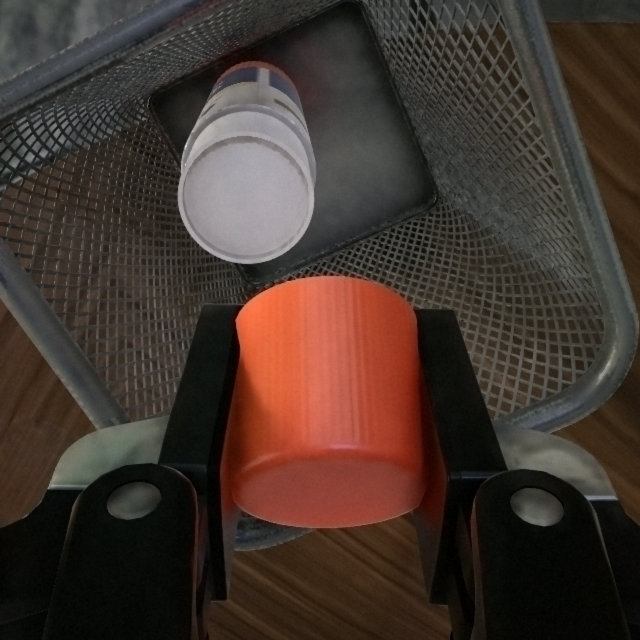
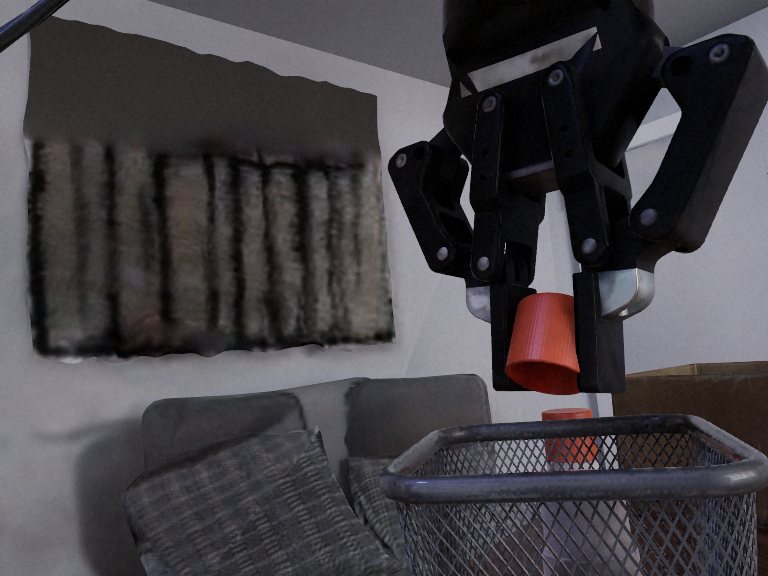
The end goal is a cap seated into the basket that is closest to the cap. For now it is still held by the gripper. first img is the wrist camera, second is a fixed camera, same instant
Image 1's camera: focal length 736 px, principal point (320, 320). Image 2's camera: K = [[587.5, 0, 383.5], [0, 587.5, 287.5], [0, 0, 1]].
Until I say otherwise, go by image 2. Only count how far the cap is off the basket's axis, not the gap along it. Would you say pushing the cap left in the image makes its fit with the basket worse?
Yes
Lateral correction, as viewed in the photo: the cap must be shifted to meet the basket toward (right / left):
Right
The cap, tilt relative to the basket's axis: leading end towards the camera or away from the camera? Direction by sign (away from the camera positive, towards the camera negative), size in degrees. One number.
-27
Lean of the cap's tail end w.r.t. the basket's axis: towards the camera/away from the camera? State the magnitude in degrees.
27° away
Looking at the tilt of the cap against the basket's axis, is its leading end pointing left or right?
left
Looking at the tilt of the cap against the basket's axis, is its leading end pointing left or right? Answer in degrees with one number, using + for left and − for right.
13
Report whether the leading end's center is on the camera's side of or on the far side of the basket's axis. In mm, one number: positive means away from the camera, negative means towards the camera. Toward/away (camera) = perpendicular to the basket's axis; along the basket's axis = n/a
0
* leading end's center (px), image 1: (325, 330)
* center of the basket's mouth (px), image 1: (315, 278)
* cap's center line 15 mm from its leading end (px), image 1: (329, 422)
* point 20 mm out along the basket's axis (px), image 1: (320, 329)
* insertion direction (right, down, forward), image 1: [-0.04, -0.43, 0.90]
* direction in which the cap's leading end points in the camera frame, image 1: [-0.03, -0.82, 0.57]
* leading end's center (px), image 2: (546, 378)
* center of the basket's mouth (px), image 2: (555, 442)
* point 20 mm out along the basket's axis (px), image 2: (548, 379)
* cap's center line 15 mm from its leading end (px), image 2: (552, 337)
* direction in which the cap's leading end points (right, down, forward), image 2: [-0.27, 0.84, -0.47]
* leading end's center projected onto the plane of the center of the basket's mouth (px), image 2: (553, 441)
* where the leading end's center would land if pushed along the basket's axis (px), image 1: (320, 278)
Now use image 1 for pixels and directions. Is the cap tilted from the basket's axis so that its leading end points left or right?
right
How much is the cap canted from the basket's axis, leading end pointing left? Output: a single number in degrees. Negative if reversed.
-3
